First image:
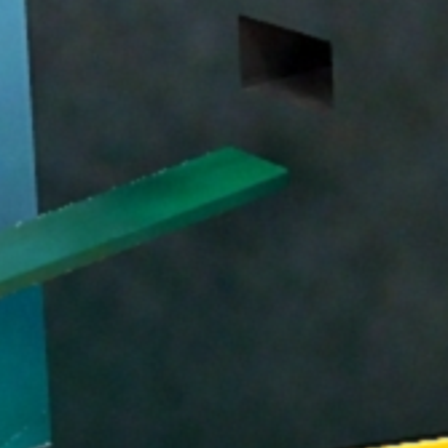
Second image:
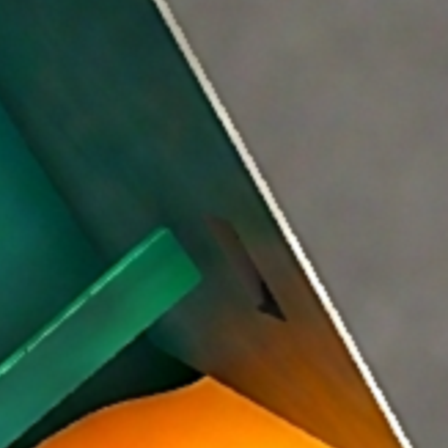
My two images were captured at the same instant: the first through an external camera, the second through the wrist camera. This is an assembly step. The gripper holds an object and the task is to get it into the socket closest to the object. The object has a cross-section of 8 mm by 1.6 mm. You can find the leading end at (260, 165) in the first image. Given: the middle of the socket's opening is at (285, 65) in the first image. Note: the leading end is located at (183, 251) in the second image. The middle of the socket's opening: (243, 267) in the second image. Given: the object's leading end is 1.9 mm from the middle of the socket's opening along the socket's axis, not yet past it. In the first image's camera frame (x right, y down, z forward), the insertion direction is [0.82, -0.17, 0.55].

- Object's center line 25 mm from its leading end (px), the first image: (44, 247)
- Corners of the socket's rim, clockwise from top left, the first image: (237, 13), (331, 41), (334, 118), (240, 87)
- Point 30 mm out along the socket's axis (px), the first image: (1, 136)
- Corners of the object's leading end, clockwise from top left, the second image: (161, 223), (167, 227), (204, 278), (198, 274)
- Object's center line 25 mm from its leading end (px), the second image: (12, 399)
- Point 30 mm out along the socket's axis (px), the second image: (12, 439)
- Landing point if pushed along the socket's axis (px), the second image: (197, 240)
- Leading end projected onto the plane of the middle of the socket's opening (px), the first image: (277, 161)
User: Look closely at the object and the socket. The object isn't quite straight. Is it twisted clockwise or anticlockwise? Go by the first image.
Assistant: clockwise
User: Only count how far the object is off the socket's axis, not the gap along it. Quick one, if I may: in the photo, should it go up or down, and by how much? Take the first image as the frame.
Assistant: Up, 8 mm
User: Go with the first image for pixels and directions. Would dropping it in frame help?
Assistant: No
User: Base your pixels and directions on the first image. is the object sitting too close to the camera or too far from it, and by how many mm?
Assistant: too far from the camera, 5 mm
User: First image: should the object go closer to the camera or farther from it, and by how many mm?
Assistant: closer to the camera, 5 mm
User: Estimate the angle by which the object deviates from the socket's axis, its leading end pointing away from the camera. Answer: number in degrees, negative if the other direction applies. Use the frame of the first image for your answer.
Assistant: +4
